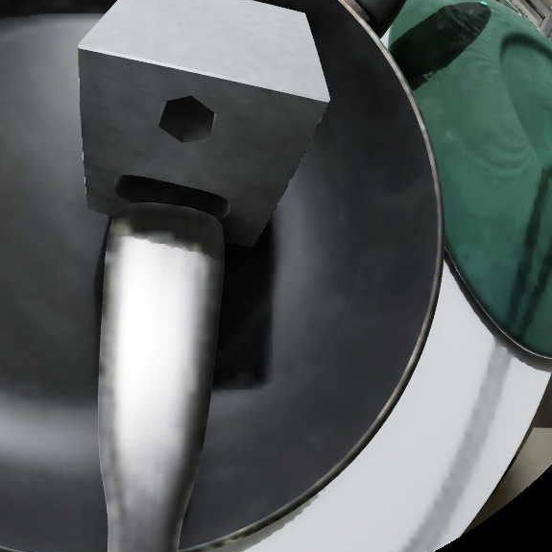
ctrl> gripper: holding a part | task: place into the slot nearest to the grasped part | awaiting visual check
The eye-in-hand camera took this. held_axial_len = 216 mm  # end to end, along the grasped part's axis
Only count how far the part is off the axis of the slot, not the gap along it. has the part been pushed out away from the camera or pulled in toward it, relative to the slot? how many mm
pushed out away from the camera, 2 mm
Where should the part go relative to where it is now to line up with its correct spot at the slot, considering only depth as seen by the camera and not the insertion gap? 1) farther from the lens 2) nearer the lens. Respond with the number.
2
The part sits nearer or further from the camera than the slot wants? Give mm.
Further, 2 mm.
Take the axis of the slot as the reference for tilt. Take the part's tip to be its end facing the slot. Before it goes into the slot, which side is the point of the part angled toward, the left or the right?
It's angled toward the left.
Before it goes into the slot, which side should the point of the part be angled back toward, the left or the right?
It should be angled back toward the right.
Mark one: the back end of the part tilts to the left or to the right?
right
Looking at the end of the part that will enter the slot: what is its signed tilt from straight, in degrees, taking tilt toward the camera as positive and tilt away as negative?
-6°
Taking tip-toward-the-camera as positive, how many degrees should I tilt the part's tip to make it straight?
6 degrees
